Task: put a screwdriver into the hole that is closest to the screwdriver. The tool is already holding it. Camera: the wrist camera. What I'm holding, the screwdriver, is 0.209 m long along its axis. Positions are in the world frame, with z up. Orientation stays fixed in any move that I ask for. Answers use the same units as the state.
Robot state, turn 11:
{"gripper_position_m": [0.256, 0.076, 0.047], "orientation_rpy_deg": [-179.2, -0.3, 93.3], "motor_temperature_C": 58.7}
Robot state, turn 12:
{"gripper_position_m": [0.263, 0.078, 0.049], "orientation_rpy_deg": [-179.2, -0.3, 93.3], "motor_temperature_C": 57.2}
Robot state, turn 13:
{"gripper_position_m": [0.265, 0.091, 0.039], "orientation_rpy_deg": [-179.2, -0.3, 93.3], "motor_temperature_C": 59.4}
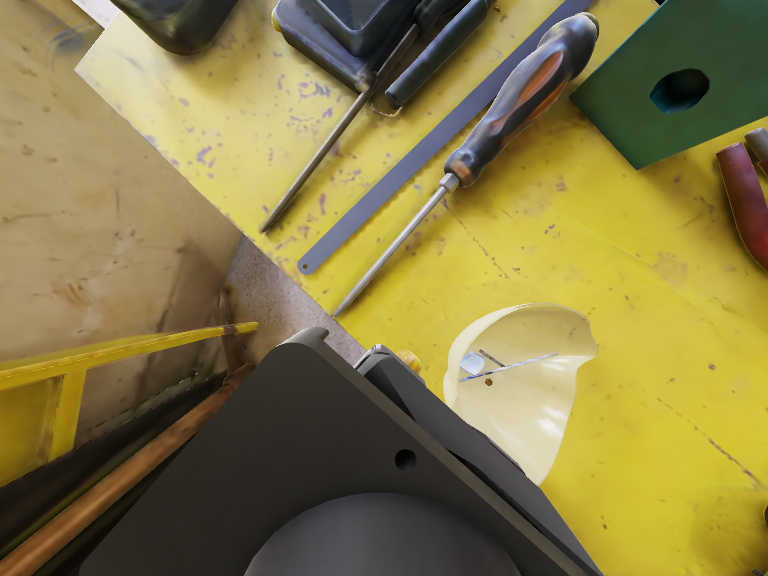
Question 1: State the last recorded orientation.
[-179.2, -0.3, 93.3]
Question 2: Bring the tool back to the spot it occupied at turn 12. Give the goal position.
[0.263, 0.078, 0.049]
